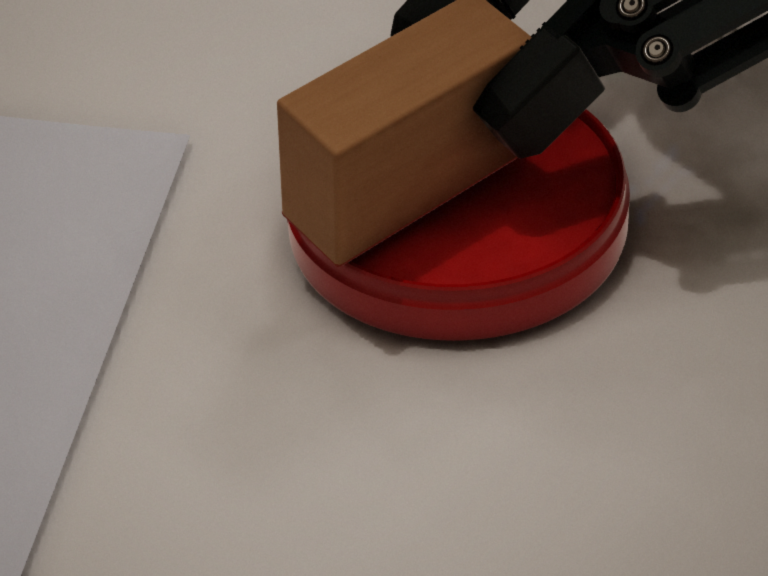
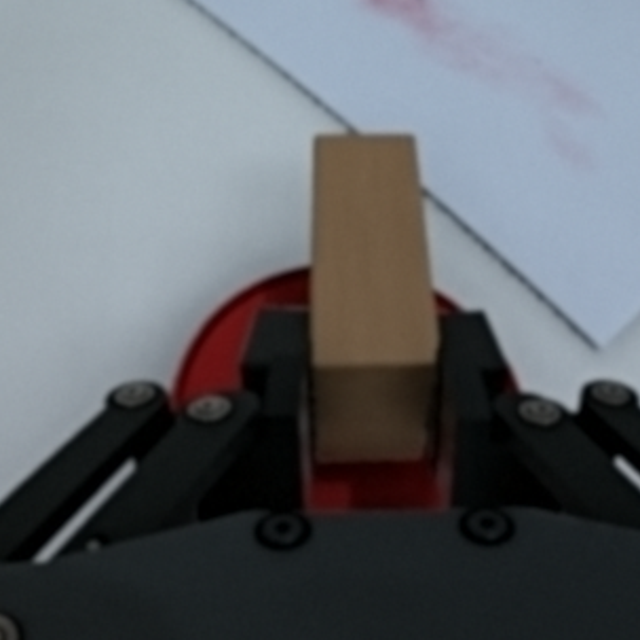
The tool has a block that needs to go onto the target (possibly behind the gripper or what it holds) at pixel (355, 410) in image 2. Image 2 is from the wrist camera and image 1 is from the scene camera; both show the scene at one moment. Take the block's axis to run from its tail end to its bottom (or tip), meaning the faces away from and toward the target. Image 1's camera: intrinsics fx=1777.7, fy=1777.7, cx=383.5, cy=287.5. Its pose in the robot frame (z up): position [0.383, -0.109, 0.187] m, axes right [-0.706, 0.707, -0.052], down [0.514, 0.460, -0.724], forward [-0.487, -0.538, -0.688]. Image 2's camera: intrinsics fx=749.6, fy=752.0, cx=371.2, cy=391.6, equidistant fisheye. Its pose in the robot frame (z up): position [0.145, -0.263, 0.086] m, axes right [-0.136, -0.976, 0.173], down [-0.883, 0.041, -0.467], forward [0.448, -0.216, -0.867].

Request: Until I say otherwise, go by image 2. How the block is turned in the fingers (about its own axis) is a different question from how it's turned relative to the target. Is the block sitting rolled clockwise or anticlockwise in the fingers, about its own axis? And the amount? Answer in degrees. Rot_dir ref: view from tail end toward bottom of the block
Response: anticlockwise, 1.5 degrees
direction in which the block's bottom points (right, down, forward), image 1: [-0.01, 0.63, 0.78]
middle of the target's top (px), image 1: (456, 174)
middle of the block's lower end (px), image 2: (364, 345)
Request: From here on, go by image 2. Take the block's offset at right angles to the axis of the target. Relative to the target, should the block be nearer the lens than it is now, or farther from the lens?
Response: Nearer
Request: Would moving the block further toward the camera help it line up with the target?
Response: Yes
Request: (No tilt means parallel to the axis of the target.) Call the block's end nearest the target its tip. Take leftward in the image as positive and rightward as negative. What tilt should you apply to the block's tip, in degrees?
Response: 8.3°
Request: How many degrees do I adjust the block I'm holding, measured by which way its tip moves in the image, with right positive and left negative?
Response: -8.3°
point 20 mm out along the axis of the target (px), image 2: (376, 350)
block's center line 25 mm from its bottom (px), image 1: (407, 87)
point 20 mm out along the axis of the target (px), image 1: (453, 89)
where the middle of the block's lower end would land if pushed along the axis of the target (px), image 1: (405, 197)
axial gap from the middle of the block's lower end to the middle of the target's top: 3 mm
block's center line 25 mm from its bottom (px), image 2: (368, 252)
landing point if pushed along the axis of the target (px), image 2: (361, 354)
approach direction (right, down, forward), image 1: [0.05, 0.72, 0.69]
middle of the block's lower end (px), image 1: (404, 184)
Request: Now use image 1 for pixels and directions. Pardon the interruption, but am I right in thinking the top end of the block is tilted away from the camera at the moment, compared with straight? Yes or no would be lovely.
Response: No
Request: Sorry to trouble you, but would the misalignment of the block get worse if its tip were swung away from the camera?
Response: Yes
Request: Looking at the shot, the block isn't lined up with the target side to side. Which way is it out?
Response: Left
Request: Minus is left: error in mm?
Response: -10 mm
